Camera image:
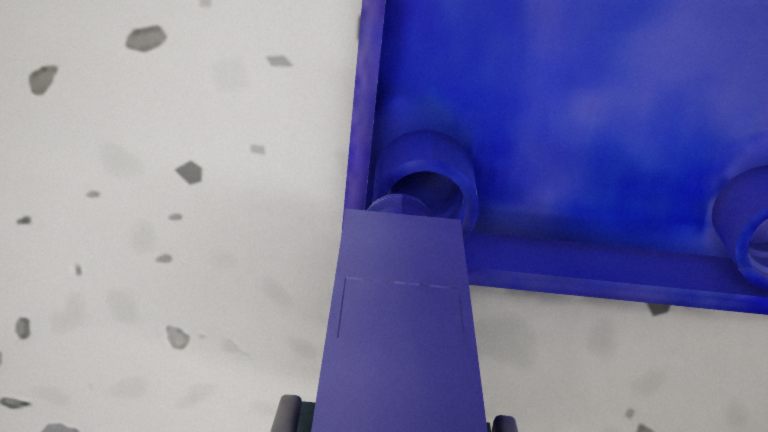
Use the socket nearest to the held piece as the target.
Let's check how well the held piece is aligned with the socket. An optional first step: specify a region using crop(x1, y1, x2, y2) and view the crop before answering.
crop(250, 102, 580, 432)
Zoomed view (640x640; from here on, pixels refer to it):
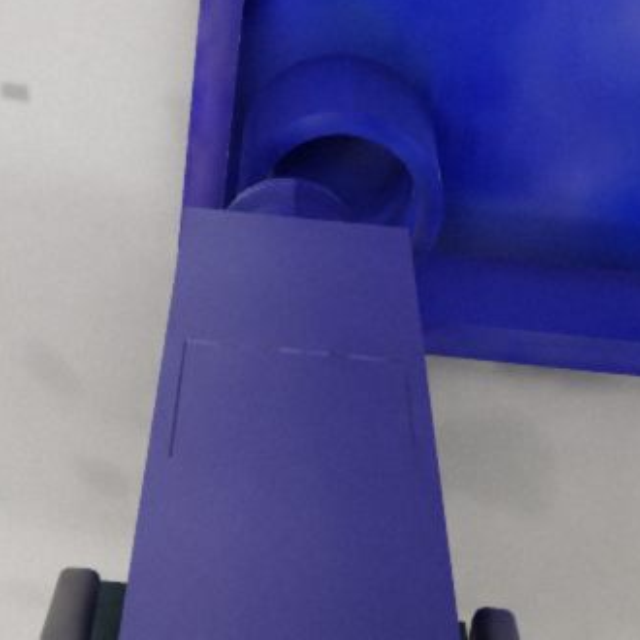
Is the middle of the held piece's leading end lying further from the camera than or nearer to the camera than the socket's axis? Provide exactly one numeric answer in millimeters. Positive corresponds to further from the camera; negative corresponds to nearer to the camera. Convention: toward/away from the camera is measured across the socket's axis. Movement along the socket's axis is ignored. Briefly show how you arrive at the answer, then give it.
Leading end at [287, 239], socket at [339, 207]
Gap along the axis ≈ 16.4 mm
Pushed straight in, it lands at [289, 192]
Its miss has a component of 14.7 px nearer to the camera
Scale that way ≈ 5.73 px/mm
Offset = 14.7 / 5.73 = 2.6 mm
So: -2.6
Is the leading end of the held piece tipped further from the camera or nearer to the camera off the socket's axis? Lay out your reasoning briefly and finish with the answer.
Leading end at [287, 239]
50 mm back along its center line: [284, 408]
If it were straight, that would be at [282, 421]
The difference has a component of 13.0 px nearer to the camera
At about 6.87 px/mm, that's 13.0 / 6.87 = 1.9 mm
Its tail end leans asin(1.9 / 50) = 2° that way, so its leading end points further from the camera
So: Further
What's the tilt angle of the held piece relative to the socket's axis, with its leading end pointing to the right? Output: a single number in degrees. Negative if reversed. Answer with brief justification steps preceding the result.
Leading end at [287, 239]
50 mm back along its center line: [284, 408]
If it were straight, that would be at [282, 421]
The difference has a component of 2.1 px to the right
At about 8.09 px/mm, that's 2.1 / 8.09 = 0.3 mm
Its tail end leans asin(0.3 / 50) = 0° that way
So: 0
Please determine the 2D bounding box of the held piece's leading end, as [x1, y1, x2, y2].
[218, 175, 356, 301]
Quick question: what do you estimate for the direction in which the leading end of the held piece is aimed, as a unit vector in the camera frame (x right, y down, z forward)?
[0.02, -0.41, 0.91]
